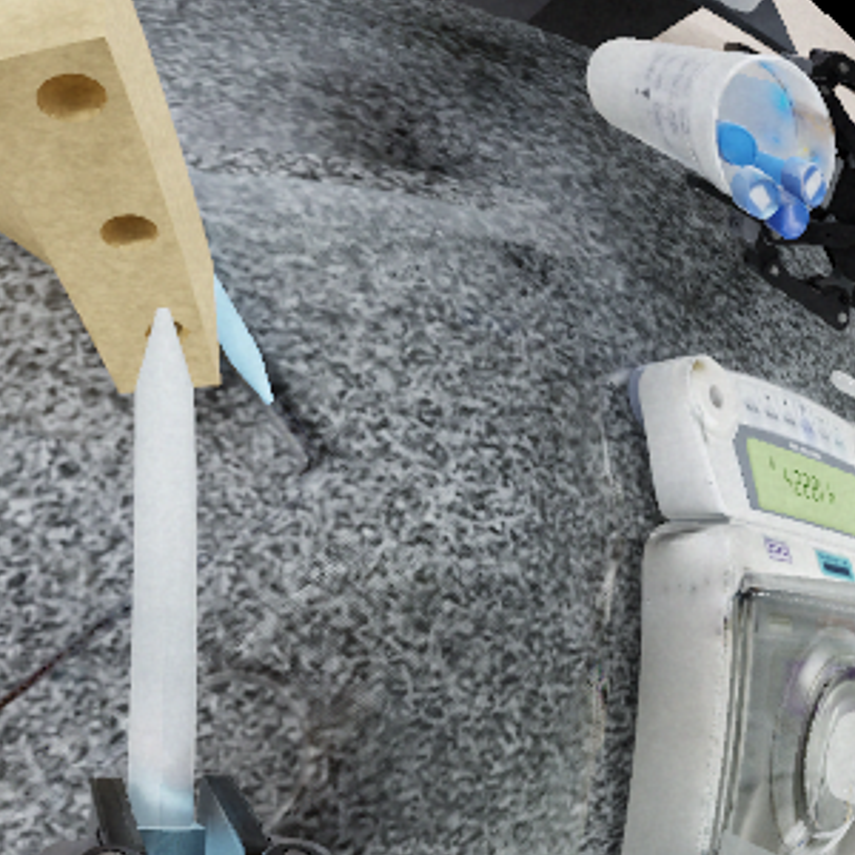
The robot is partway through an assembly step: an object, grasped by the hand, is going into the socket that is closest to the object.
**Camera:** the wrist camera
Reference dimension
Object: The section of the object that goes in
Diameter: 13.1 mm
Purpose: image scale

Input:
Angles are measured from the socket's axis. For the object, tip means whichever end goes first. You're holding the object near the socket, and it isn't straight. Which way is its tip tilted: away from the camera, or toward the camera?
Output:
toward
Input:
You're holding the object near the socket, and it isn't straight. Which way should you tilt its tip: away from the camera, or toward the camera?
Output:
away
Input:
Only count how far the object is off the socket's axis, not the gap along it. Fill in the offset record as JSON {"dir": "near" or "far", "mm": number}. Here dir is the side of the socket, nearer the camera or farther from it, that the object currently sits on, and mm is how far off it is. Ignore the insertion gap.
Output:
{"dir": "near", "mm": 2}
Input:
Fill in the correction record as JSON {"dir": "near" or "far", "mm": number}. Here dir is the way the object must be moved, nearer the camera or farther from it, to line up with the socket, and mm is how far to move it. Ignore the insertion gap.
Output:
{"dir": "far", "mm": 2}
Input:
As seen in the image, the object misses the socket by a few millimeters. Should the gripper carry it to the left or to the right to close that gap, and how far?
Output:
To the left, 8 mm
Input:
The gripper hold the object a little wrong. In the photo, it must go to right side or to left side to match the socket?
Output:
Left side
